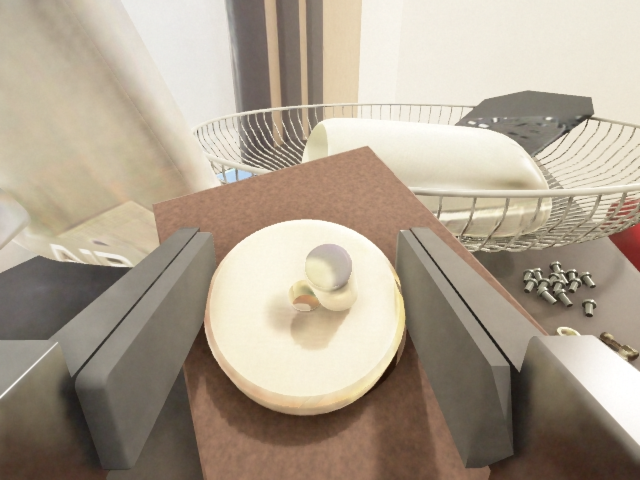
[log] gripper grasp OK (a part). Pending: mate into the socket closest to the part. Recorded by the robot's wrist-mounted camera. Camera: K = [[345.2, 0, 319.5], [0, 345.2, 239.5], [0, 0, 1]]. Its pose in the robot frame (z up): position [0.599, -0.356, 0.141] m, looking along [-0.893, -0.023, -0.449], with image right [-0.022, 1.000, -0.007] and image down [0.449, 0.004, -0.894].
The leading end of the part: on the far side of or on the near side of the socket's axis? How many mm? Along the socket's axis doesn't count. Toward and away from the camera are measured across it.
near side, 3.1 mm
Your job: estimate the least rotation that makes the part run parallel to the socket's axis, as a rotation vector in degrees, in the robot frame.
[1, -7, 0]
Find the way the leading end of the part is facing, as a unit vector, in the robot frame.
[-0.48, -0.03, -0.88]
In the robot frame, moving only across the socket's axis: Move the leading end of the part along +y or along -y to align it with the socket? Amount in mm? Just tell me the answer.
+y, 3.3 mm
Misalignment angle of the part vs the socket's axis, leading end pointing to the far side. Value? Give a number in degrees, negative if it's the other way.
7
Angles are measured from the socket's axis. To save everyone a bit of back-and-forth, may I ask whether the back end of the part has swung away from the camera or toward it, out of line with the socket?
Toward
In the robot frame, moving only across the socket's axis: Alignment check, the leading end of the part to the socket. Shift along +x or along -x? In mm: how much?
-x, 3.1 mm
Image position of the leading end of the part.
(306, 318)
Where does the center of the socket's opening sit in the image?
(320, 316)
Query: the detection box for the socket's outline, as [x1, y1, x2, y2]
[235, 251, 405, 407]
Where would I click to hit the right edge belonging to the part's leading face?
(393, 314)
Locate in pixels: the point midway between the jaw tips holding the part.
(305, 260)
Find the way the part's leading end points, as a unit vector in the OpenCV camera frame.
[-0.02, 0.57, 0.82]
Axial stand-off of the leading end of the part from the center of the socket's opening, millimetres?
5.2 mm
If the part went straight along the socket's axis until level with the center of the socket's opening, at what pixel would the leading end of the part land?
(307, 328)
